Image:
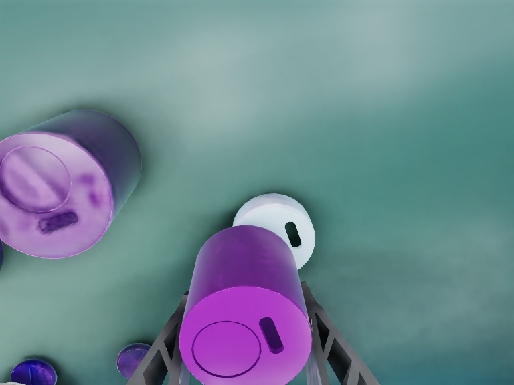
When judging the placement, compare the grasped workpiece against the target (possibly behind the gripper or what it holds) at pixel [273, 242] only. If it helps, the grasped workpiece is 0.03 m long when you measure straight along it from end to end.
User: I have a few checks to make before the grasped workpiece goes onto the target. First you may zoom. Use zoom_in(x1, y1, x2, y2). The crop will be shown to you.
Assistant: zoom_in(150, 130, 370, 350)
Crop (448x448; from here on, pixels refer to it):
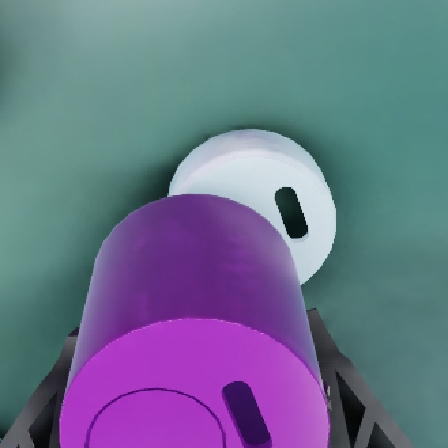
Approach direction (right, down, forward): [-0.05, -0.34, 0.94]
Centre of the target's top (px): (252, 228)
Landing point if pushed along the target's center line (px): (194, 275)
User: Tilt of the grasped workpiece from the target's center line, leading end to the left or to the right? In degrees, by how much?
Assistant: 1° right
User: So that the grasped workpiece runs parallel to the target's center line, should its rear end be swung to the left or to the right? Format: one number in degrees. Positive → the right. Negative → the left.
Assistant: 1
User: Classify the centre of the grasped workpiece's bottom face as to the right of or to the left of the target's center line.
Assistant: Left
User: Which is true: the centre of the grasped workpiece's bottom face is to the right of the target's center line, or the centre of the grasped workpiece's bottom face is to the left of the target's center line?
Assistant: Left
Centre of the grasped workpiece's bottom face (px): (194, 286)
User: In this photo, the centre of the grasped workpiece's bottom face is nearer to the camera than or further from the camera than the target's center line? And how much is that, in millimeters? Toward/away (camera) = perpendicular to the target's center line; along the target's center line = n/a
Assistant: 6.1 mm further
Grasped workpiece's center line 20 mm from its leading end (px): (194, 376)
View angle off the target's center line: 27°
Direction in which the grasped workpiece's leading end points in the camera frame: [-0.02, -0.33, 0.94]
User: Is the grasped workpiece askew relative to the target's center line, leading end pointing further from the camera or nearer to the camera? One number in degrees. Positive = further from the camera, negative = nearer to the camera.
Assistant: 1
